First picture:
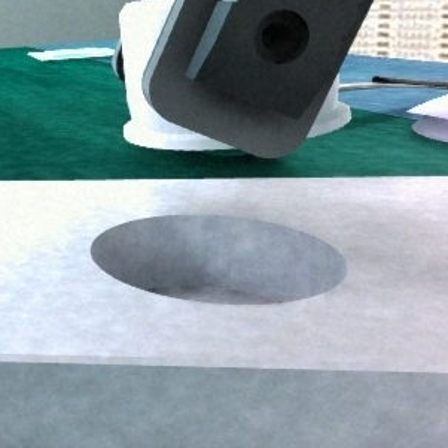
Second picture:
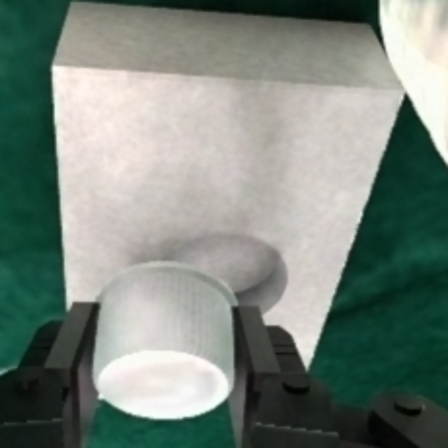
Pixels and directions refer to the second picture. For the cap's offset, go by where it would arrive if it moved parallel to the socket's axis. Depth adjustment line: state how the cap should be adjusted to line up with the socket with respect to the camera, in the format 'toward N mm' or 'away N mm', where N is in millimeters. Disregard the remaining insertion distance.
away 7.4 mm

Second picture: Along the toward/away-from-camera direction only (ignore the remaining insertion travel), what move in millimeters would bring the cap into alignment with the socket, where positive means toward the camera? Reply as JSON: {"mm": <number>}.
{"mm": -7.4}

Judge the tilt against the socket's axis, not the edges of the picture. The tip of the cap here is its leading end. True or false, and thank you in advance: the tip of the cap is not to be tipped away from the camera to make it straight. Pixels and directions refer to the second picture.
False

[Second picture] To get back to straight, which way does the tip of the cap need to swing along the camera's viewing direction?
Away from the camera

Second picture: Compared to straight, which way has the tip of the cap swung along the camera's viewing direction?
Toward the camera

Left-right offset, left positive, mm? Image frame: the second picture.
14.2 mm

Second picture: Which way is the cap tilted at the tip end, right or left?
Right

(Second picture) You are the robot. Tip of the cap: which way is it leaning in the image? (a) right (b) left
a

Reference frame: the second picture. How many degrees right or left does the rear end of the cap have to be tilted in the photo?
1.6° right.
